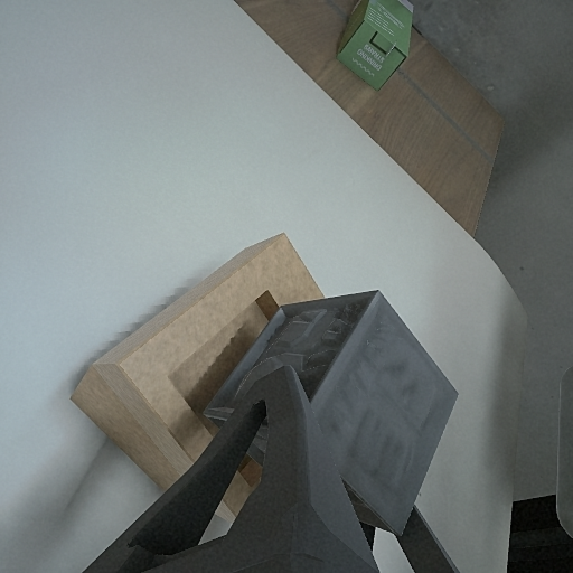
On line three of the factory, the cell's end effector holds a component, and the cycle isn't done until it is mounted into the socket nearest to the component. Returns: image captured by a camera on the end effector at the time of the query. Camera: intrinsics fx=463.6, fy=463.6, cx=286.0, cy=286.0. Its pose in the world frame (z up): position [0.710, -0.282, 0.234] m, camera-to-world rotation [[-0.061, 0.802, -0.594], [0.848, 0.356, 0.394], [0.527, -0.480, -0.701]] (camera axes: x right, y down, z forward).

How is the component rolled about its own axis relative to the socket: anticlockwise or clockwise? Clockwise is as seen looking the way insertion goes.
Anticlockwise
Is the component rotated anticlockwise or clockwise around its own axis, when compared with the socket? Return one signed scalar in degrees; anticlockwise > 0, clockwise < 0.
11
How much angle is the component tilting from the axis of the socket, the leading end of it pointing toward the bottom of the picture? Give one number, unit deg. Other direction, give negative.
-1
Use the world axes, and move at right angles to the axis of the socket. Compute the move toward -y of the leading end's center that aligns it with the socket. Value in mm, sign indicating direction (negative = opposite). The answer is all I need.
6.5
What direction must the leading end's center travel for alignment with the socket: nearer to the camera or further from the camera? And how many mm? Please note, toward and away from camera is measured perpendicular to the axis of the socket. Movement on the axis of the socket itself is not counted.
5.7 mm nearer
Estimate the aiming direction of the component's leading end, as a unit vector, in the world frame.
[-0.33, -0.15, -0.93]
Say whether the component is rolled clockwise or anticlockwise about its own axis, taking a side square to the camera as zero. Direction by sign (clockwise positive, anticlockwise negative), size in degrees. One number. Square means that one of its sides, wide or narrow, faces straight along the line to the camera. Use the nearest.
33
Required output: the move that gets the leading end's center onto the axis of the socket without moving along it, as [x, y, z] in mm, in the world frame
[-3.3, -6.5, 2.0]
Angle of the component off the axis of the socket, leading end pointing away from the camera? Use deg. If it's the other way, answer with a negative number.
-2
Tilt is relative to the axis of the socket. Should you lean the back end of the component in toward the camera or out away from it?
toward
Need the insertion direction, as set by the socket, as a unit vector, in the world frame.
[-0.33, -0.12, -0.94]
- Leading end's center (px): (286,398)
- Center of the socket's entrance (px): (259,384)
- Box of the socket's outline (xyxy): [166, 289, 333, 487]
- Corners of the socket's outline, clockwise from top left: (166,376), (267,289), (333,390), (251,487)
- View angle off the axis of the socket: 32°
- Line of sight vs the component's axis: 37°
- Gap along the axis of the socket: 12.3 mm
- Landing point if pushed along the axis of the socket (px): (270,396)
